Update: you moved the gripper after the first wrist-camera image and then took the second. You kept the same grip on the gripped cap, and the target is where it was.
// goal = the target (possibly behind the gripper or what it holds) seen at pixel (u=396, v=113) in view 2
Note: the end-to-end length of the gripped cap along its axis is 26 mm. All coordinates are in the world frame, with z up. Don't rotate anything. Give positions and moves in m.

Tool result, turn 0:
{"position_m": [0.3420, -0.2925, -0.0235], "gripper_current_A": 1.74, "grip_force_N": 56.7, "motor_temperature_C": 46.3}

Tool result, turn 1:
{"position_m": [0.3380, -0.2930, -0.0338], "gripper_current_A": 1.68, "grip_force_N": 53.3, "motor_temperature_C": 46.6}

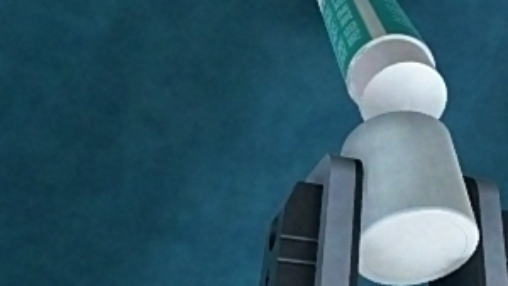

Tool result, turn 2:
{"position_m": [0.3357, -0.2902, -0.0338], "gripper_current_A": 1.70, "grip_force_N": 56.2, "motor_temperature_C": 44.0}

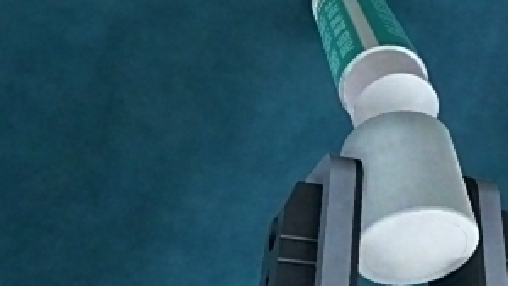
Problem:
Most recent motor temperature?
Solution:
44.0 C
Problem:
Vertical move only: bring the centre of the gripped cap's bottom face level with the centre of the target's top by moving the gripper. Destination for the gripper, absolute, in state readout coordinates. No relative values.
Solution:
[0.3357, -0.2902, -0.0481]
